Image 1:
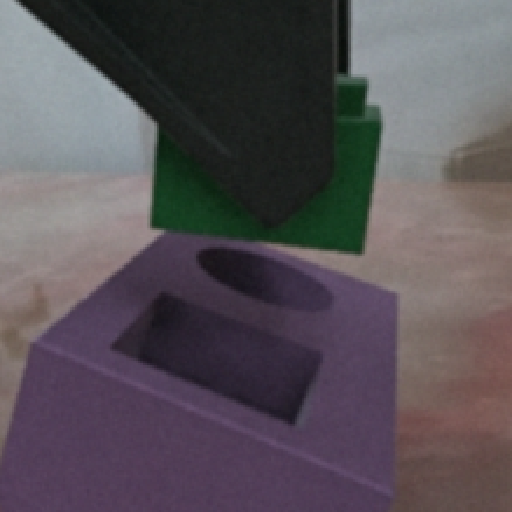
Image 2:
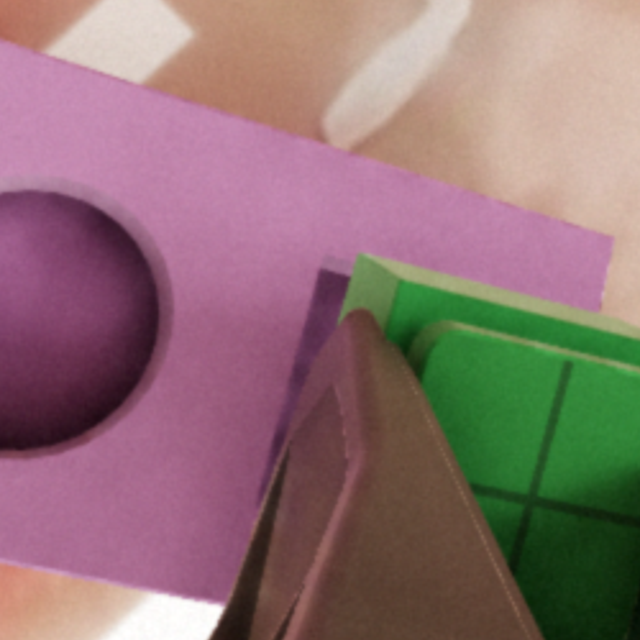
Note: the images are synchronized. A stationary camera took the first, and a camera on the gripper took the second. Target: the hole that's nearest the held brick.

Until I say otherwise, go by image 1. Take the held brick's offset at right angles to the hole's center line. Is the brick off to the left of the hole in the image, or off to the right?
It's off to the left.

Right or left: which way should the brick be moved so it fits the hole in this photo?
right

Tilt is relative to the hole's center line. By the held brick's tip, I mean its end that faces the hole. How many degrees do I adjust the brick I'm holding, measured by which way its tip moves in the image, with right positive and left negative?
-13°

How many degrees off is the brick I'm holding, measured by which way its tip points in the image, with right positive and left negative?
13°

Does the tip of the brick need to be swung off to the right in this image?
No.

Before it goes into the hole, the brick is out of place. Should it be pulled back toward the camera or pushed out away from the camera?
Pulled back
